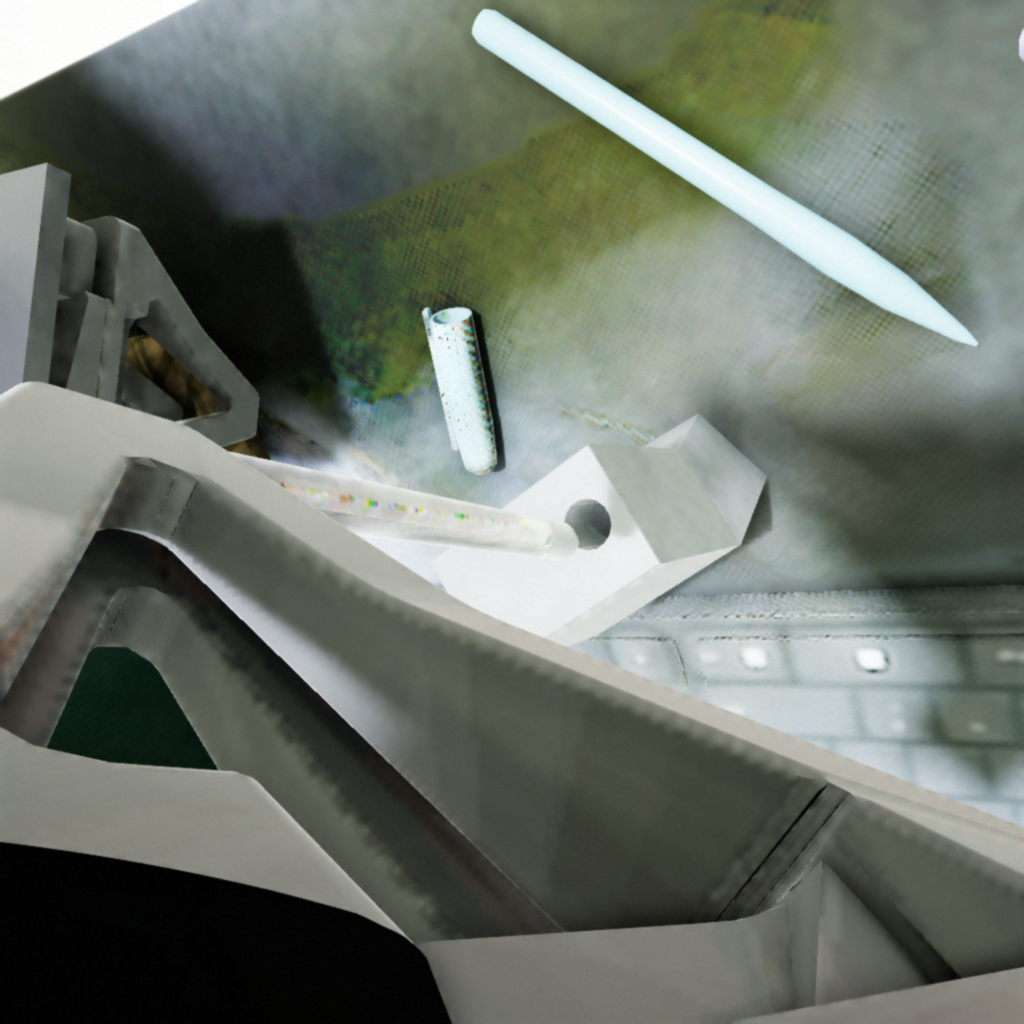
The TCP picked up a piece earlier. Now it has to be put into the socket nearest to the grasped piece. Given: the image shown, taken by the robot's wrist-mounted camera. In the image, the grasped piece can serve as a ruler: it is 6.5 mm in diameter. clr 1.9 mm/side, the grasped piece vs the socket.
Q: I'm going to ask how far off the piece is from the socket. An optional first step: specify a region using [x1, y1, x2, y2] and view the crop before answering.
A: [410, 370, 720, 680]
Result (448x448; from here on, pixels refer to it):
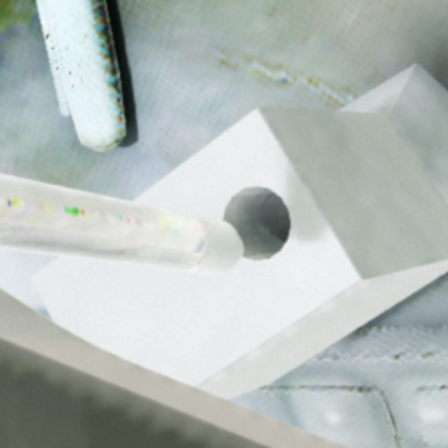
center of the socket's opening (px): (256, 223)
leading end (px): (226, 249)
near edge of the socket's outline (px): (290, 218)
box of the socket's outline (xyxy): [223, 186, 290, 260]
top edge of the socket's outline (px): (251, 185)
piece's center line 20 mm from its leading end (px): (148, 236)
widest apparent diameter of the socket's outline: 75 px
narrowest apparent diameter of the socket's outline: 67 px
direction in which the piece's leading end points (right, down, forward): [0.46, 0.10, 0.88]
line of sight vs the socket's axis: 25 degrees
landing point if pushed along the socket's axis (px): (313, 236)
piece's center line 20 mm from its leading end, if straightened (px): (143, 261)
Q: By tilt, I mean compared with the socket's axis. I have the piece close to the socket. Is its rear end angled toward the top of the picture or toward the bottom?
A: Top
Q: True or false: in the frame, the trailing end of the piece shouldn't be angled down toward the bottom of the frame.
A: False
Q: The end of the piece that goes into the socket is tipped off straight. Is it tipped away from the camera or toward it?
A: away
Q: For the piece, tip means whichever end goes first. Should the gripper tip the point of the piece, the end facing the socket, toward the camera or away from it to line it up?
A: Toward the camera
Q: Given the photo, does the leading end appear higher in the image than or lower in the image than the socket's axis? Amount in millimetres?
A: 2.8 mm lower
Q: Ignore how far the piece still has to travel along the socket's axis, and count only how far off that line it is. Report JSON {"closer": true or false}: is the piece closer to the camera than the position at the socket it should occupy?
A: {"closer": true}
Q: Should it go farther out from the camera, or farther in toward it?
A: Farther out from the camera, 8.3 mm.
